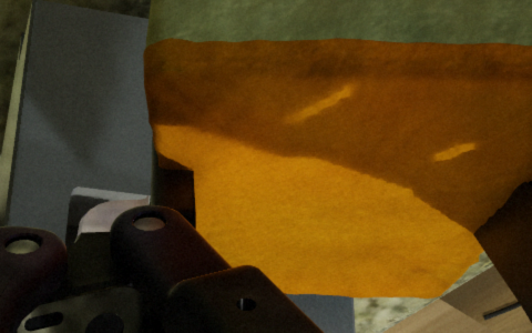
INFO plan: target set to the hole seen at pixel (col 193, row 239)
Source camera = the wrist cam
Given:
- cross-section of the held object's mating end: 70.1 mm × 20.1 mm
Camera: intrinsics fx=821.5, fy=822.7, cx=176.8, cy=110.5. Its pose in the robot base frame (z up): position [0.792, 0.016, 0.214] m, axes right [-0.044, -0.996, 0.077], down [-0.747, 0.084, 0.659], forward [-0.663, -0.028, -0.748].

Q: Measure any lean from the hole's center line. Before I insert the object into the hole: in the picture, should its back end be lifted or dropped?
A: Dropped
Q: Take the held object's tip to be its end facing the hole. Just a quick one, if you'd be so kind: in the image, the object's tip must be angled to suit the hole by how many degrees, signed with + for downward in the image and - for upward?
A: -3.7°
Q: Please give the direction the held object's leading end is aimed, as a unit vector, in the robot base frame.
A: [-0.94, -0.02, -0.35]
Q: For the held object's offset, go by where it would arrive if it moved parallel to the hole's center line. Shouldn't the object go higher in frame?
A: Yes
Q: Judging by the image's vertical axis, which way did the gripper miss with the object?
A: Down
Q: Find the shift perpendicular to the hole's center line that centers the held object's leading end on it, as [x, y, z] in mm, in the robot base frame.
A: [11.3, 23.5, -7.9]
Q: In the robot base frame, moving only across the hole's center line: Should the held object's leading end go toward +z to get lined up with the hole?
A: No
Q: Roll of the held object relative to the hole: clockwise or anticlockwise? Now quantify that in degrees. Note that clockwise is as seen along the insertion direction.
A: 1.0° clockwise
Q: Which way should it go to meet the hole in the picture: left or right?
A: Left
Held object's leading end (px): [305, 262]
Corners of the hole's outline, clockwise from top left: [70, 185], [309, 215], [311, 291], [62, 266]
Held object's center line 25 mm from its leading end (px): [316, 230]
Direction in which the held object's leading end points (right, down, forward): [0.04, 0.47, 0.88]
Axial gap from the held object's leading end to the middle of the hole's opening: 19.8 mm
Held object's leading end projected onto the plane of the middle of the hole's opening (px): [277, 278]
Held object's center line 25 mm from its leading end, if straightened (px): [347, 238]
